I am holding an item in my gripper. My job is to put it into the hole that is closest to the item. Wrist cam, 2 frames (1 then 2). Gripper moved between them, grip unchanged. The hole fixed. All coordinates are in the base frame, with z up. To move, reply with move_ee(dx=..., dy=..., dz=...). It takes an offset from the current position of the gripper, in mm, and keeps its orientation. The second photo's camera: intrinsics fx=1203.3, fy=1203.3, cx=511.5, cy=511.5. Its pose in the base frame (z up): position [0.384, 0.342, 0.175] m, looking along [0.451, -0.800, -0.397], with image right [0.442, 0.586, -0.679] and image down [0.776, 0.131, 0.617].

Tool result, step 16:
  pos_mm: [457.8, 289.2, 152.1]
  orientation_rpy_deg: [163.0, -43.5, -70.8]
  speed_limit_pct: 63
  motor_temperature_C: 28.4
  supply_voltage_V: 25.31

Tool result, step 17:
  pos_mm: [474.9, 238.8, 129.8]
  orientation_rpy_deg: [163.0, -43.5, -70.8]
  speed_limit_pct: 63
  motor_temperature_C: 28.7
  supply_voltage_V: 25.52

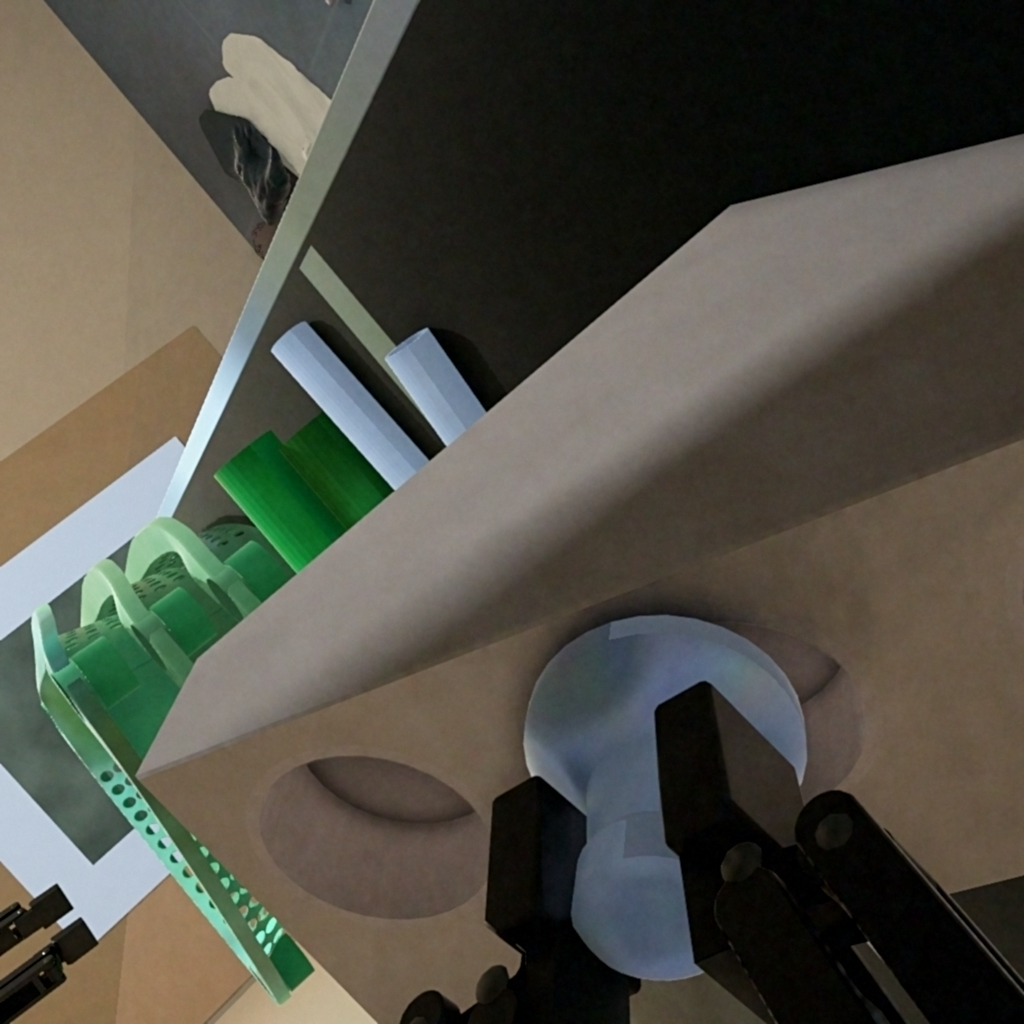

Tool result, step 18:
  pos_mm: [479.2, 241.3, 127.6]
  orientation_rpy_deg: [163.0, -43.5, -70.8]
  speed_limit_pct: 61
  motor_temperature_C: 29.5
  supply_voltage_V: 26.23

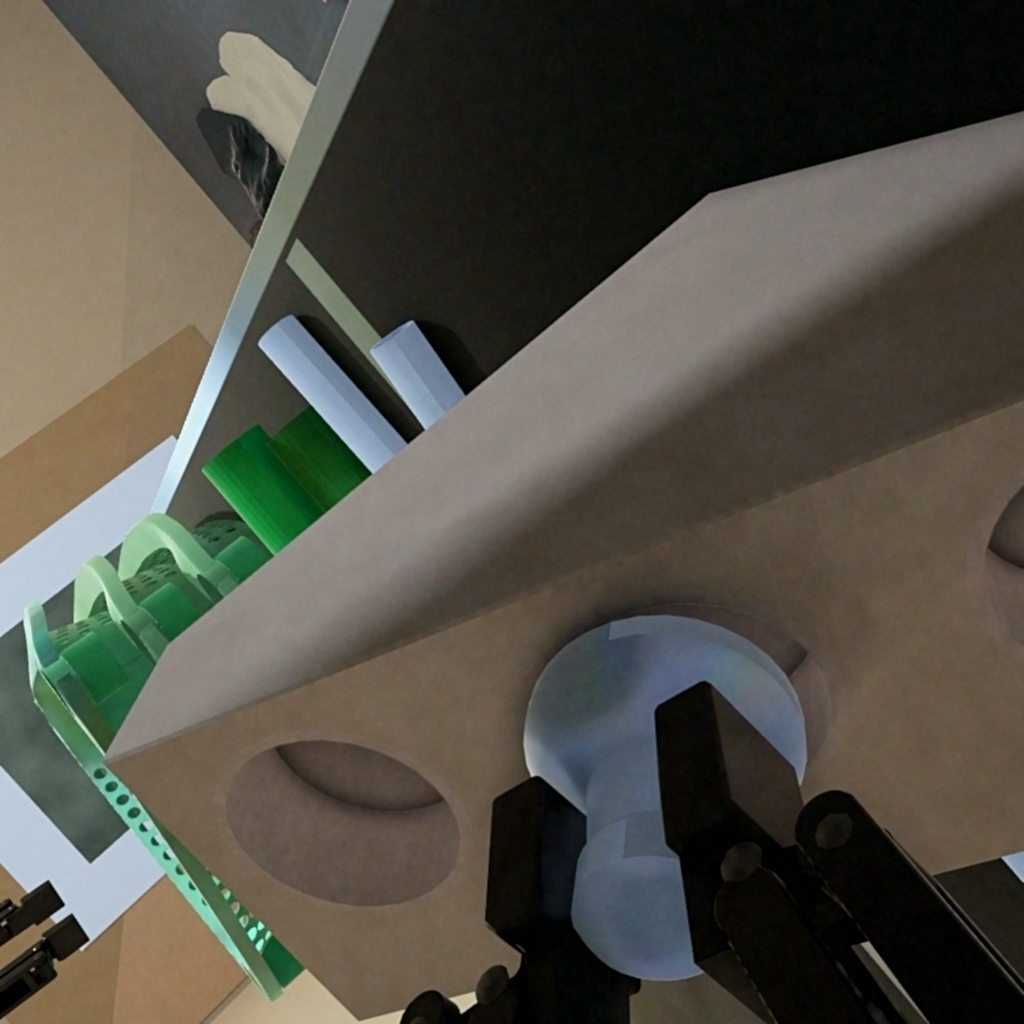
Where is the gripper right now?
[479.2, 241.3, 127.6]

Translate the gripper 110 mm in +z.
move_ee(dx=0.0, dy=0.0, dz=110.0)
